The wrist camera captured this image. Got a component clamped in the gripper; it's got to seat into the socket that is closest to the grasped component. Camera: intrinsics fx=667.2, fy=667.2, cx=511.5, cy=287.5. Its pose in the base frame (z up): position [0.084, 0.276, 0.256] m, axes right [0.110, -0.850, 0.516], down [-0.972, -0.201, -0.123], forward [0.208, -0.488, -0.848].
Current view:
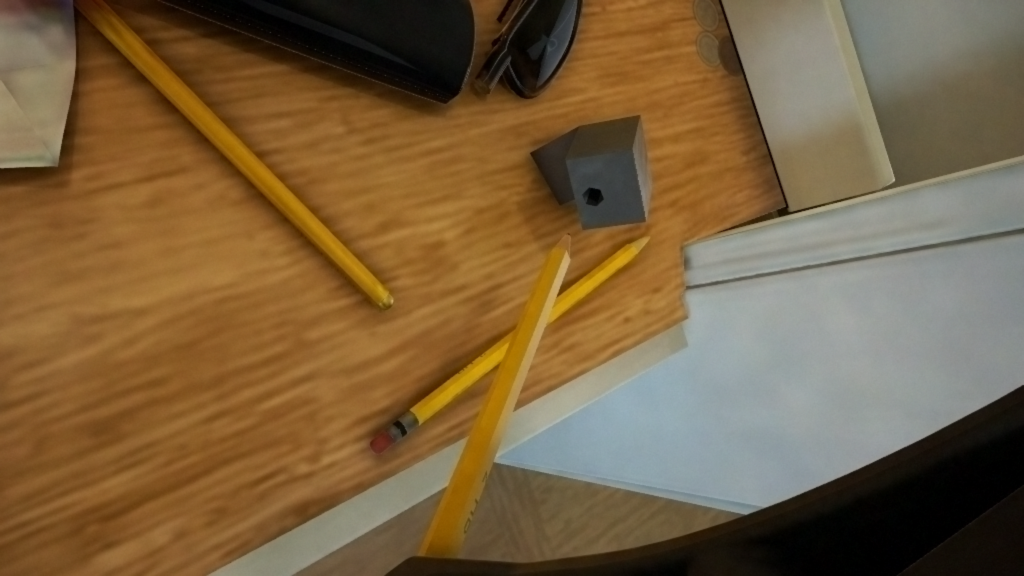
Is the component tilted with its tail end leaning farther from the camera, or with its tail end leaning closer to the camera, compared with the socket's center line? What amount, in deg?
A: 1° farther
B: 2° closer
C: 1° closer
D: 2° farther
D
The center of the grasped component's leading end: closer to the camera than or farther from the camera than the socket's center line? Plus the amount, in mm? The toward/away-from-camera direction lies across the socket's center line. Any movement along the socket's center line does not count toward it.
3.0 mm closer
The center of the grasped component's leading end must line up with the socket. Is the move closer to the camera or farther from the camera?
Farther
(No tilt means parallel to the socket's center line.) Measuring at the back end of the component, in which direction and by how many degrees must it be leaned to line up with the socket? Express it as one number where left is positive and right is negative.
-2°
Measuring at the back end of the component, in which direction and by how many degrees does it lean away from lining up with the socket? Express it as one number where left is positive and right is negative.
+2°
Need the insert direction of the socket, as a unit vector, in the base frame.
[0.73, -0.48, -0.48]
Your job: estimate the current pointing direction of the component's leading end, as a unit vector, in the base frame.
[0.75, -0.49, -0.44]
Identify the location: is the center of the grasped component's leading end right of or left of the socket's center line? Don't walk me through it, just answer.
Left
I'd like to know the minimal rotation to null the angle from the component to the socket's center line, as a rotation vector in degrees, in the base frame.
[2, 3, 0]
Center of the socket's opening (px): (593, 196)
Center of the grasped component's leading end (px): (568, 234)
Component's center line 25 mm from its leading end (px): (551, 275)
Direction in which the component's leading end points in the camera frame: [0.28, -0.58, 0.77]
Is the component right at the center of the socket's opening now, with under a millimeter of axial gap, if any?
No
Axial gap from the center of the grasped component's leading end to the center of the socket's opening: 37.0 mm
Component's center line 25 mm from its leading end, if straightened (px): (555, 273)
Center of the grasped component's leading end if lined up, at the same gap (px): (578, 244)
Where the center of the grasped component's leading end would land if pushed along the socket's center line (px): (584, 187)
